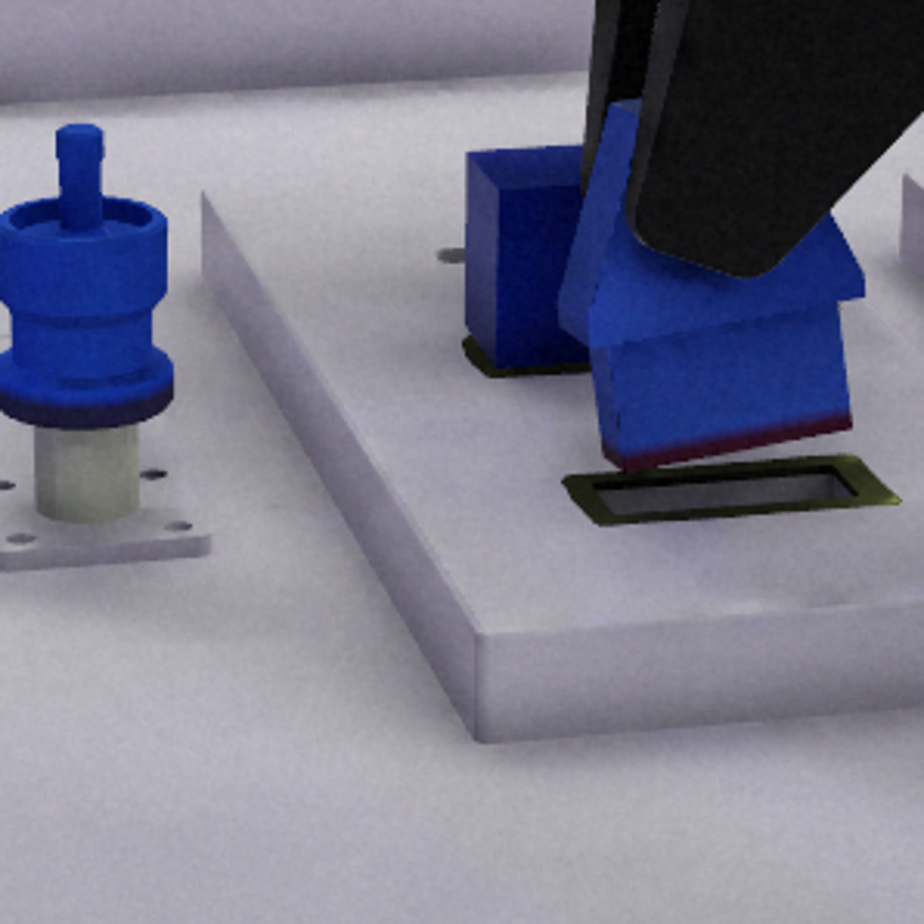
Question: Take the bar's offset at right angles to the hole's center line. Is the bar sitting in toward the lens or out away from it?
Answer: in
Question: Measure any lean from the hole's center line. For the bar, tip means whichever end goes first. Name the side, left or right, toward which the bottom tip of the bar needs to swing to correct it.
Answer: left
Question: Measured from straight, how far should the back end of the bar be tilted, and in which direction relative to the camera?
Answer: 5°, toward the camera
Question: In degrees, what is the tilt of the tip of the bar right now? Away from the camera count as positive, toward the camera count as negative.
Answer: -5°
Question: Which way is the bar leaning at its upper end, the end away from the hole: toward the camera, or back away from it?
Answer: Back away from it
